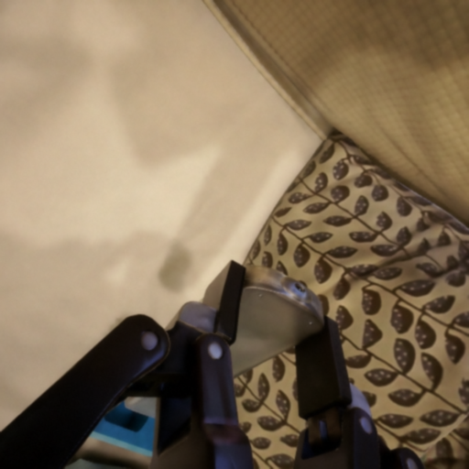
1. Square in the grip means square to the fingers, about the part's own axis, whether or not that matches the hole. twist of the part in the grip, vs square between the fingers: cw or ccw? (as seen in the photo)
ccw

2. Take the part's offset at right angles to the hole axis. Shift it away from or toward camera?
Away

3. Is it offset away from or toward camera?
Toward

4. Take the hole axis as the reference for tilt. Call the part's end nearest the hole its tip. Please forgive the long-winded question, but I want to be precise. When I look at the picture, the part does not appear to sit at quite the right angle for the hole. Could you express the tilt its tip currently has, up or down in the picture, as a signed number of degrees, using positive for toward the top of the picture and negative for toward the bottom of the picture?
-12°

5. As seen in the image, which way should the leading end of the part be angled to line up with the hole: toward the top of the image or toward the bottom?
top

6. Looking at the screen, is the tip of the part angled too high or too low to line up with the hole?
Too low

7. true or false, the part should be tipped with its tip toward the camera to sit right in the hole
true

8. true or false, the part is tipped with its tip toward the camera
false

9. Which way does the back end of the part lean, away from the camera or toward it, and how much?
Toward the camera, 8 degrees.

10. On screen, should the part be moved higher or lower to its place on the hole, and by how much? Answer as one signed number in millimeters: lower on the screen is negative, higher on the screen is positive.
-3.2 mm

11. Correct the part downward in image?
Yes

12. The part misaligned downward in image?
No
